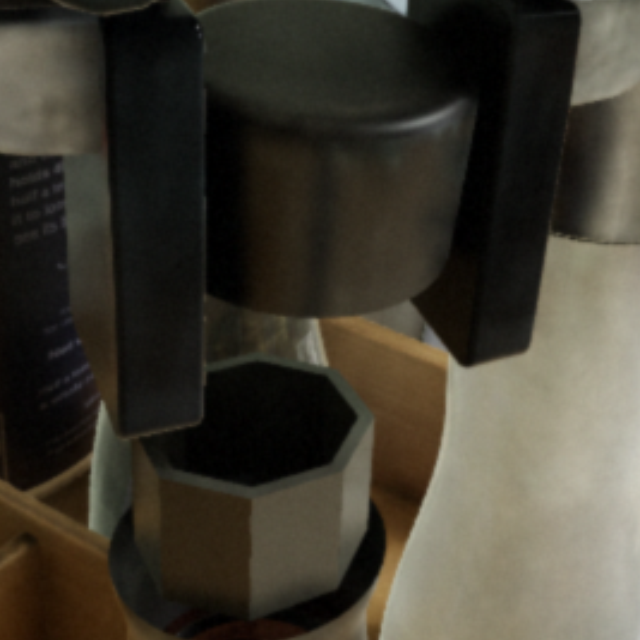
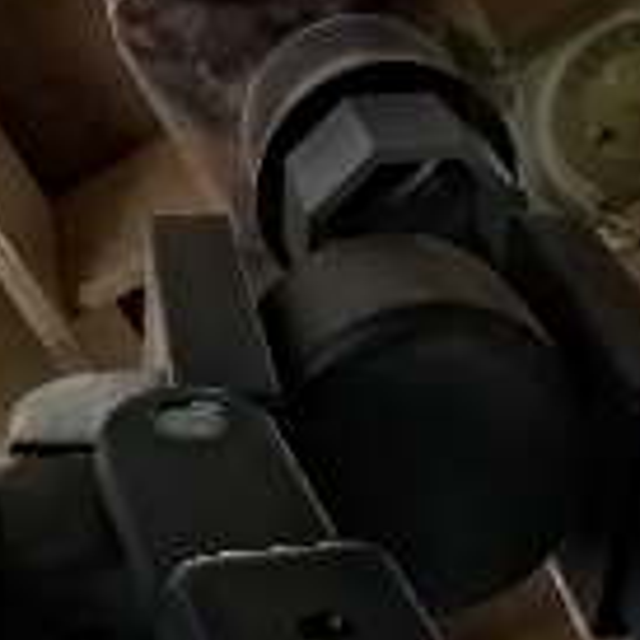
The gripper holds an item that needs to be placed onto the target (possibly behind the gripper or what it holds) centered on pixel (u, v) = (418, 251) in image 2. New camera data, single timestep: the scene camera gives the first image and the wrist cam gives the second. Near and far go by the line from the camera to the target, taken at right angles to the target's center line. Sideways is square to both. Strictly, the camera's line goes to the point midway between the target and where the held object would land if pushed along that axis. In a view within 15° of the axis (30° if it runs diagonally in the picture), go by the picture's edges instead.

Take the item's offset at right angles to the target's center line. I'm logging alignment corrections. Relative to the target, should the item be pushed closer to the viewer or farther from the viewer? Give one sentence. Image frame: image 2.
It should be pushed closer to the viewer.

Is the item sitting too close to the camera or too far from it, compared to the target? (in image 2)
Too far

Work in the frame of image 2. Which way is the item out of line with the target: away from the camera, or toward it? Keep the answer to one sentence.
It is out of line away from the camera.

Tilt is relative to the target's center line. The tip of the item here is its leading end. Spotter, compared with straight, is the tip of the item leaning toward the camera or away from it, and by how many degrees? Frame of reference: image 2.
Away from the camera, 5.0°

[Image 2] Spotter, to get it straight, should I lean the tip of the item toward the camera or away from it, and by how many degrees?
Toward the camera, 5.0°

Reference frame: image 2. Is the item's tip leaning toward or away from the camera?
It's leaning away from the camera.

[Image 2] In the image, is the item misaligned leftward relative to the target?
Yes

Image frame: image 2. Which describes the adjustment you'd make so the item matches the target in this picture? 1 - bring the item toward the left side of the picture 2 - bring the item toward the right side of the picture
2

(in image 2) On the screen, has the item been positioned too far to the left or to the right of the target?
It has been positioned too far to the left.
